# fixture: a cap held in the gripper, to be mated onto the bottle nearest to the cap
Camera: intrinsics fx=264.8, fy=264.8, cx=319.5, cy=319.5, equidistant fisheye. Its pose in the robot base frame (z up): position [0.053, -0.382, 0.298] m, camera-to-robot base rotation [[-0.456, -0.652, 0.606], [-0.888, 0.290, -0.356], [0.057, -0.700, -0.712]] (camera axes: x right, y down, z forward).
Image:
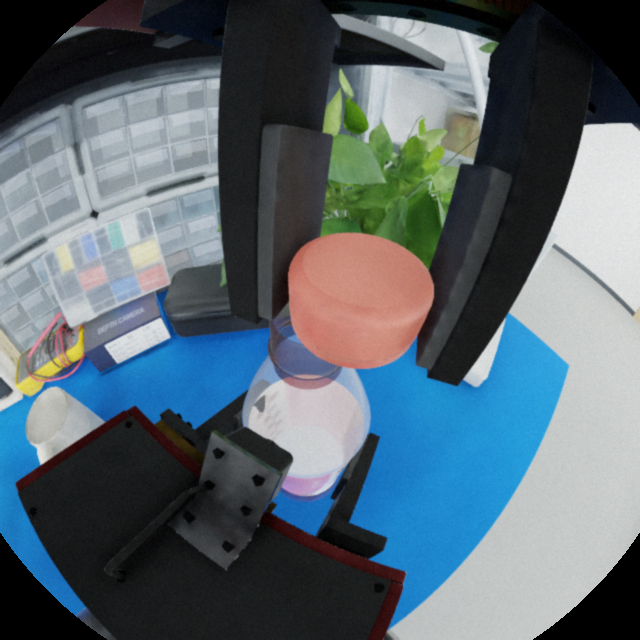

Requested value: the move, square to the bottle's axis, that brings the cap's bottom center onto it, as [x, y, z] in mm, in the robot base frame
[17.8, 2.5, 0.0]

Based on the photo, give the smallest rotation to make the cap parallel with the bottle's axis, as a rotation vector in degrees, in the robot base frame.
[1, 1, 0]

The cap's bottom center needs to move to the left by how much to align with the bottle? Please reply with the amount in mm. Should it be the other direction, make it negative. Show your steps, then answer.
Bottom at (354, 316), bottle at (309, 316)
Gap along the axis ≈ 15.2 mm
Pushed straight on, it lands at (346, 355)
Its miss has a component of 40.6 px to the right
Scale that way ≈ 3.42 px/mm
Offset = 40.6 / 3.42 = 11.9 mm
=> 11.9

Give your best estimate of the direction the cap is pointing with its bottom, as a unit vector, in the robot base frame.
[0.02, -0.01, -1.00]

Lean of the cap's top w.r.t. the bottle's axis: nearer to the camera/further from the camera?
nearer

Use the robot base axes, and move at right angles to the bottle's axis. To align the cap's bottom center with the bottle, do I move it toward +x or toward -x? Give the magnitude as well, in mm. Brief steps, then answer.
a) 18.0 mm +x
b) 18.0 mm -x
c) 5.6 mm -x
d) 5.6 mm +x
Move to the right ≈ -11.9 mm, along [-0.55, -0.84, 0.00]
Move further from the camera ≈ 13.6 mm, along [0.84, -0.55, 0.00]
x: -11.9 × -0.55 + 13.6 × 0.84 = 18.0 mm
=> a

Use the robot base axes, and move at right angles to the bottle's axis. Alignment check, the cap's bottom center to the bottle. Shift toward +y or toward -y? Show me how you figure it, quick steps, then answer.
Move to the right ≈ -11.9 mm, along [-0.55, -0.84, 0.00]
Move further from the camera ≈ 13.6 mm, along [0.84, -0.55, 0.00]
y: -11.9 × -0.84 + 13.6 × -0.55 = 2.5 mm
=> +y

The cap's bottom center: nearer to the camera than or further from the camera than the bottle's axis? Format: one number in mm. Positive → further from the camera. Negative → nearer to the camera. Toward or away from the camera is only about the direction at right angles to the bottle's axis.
-13.6

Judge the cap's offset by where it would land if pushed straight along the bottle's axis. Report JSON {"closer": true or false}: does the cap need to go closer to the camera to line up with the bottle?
{"closer": false}

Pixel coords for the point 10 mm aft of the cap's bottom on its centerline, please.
(361, 283)

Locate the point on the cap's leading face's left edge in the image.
(291, 309)

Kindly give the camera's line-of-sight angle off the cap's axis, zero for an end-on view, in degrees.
45 degrees

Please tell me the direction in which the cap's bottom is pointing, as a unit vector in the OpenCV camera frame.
[-0.06, 0.68, 0.73]

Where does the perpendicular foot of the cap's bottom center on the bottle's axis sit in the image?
(311, 277)
